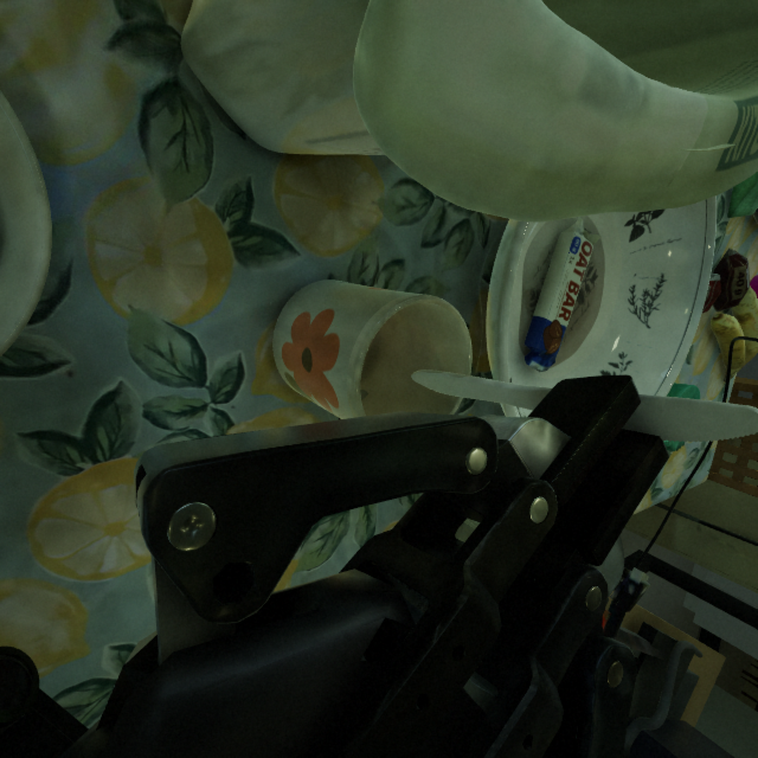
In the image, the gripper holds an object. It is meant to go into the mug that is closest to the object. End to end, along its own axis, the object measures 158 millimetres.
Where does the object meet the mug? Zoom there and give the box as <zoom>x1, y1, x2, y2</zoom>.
<zoom>230, 240, 480, 490</zoom>
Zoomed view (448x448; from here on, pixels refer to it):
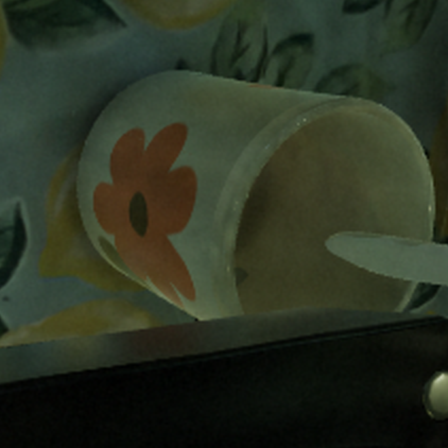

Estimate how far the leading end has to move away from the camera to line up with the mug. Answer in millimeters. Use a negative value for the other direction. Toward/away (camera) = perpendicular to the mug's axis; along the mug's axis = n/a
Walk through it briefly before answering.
Leading end at [328, 245], mug at [339, 239]
Gap along the axis ≈ 9.7 mm
Pushed straight in, it lands at [306, 237]
Its miss has a component of 31.9 px toward the camera
Scale that way ≈ 2.52 px/mm
Offset = 31.9 / 2.52 = 12.7 mm
Final answer: +12.7

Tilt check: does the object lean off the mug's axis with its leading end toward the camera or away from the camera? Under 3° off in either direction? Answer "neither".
away
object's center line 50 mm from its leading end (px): [425, 260]
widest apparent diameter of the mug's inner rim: 255 px
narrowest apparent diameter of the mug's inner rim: 186 px
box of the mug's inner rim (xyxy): [234, 112, 429, 358]
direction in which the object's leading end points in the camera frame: [-0.37, -0.07, 0.93]
